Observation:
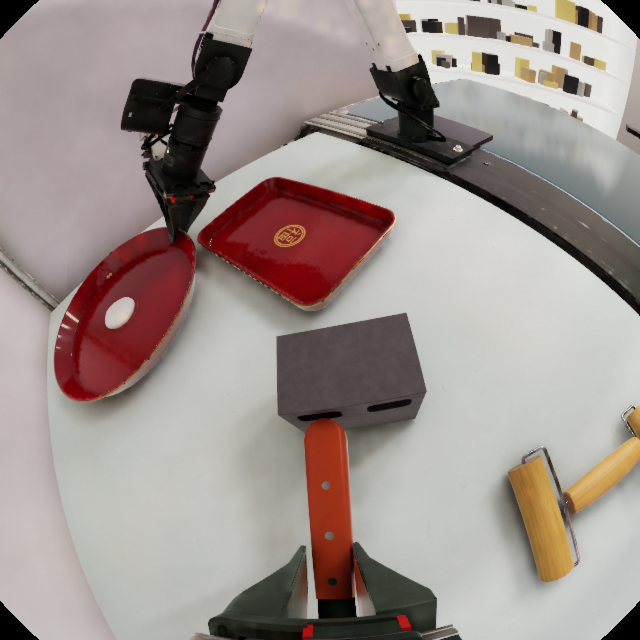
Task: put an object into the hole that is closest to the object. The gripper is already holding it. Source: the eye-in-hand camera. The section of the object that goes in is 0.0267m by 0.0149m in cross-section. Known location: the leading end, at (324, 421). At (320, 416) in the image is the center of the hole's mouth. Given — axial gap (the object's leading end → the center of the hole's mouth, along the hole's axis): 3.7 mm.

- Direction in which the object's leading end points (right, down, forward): [-0.05, -0.78, 0.62]
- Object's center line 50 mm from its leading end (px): (329, 498)
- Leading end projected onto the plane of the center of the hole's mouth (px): (324, 416)
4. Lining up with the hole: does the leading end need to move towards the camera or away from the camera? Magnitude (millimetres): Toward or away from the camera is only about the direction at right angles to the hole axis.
Hard to tell from this view: probably between 5.0 mm towards and 7.0 mm away. A closer look or another angle would help.
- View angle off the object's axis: 71°
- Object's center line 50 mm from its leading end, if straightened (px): (331, 498)
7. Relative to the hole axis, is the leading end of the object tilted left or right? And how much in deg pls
Right, 1°
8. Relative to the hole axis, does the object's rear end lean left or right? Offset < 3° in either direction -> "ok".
ok
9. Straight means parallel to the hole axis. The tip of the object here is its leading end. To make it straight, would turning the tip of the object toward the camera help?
Yes
